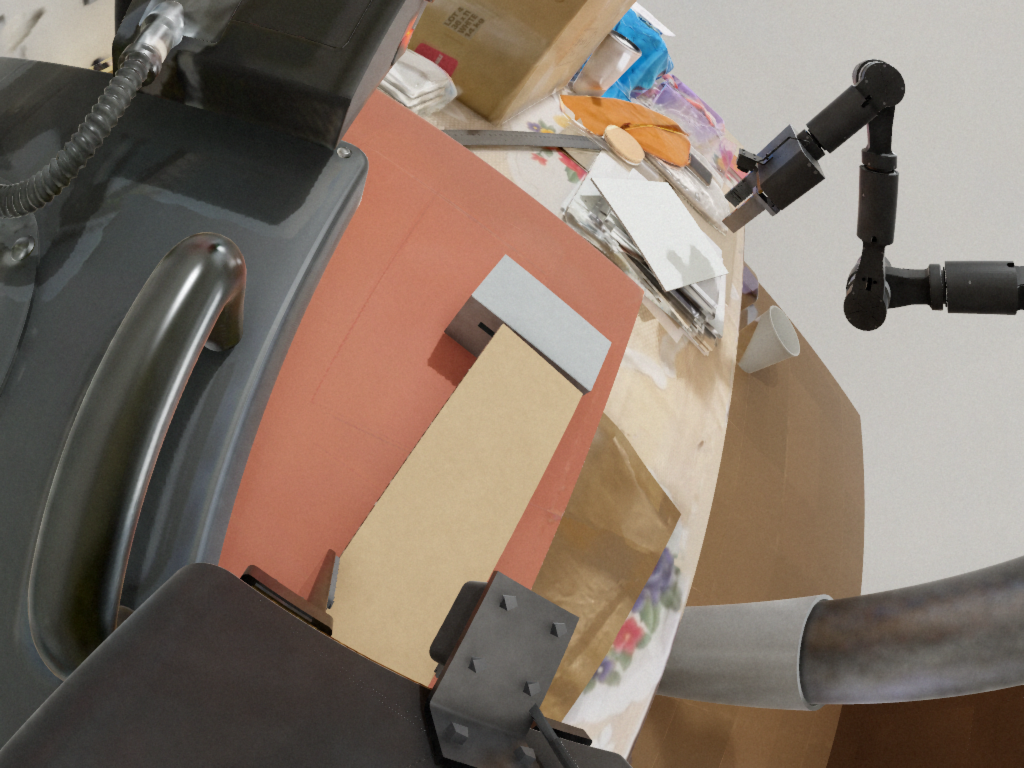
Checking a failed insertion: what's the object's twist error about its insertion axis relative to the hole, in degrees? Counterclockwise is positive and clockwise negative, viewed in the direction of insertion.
-3°
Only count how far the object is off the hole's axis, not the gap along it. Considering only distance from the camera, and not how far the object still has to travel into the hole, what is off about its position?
It is too close to the camera
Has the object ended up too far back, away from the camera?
No
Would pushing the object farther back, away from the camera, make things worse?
No
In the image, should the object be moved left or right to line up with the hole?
Left
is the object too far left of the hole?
no
